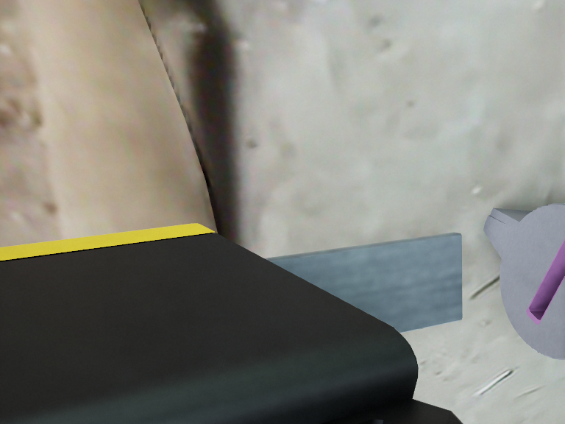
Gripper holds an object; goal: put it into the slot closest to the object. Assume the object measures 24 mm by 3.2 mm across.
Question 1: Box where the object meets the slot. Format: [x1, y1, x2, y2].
[275, 134, 565, 424]
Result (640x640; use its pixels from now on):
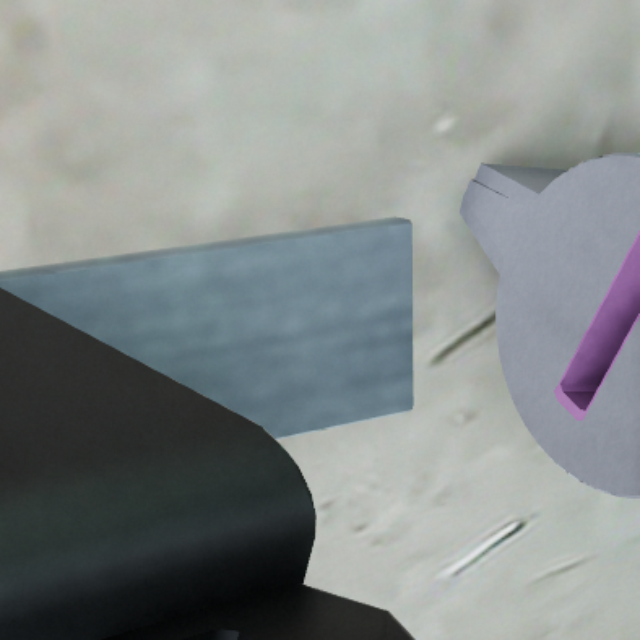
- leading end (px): (406, 313)
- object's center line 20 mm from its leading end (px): (270, 337)
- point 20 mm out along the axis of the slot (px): (492, 320)
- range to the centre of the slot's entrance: 19.4 cm
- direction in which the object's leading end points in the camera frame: [0.91, -0.10, 0.40]
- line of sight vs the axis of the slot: 45°
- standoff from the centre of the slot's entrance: 35.3 mm
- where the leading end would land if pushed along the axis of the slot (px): (628, 319)
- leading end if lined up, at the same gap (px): (393, 317)
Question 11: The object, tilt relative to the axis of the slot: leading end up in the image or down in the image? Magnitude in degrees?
up, 9°
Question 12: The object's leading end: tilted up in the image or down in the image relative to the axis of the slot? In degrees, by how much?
up, 9°
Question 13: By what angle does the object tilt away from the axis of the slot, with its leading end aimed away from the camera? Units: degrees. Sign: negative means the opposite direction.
+2
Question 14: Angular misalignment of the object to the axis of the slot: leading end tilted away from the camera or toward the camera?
away
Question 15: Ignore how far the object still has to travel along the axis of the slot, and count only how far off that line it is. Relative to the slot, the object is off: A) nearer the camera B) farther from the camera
A
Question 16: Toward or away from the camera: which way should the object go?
Away from the camera
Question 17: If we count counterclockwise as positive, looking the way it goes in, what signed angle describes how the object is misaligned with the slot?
25°
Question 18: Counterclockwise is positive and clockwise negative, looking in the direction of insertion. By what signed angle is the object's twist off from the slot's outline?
+25°
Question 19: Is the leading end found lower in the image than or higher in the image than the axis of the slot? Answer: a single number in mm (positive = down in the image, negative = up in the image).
-0.5
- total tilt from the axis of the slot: 9°
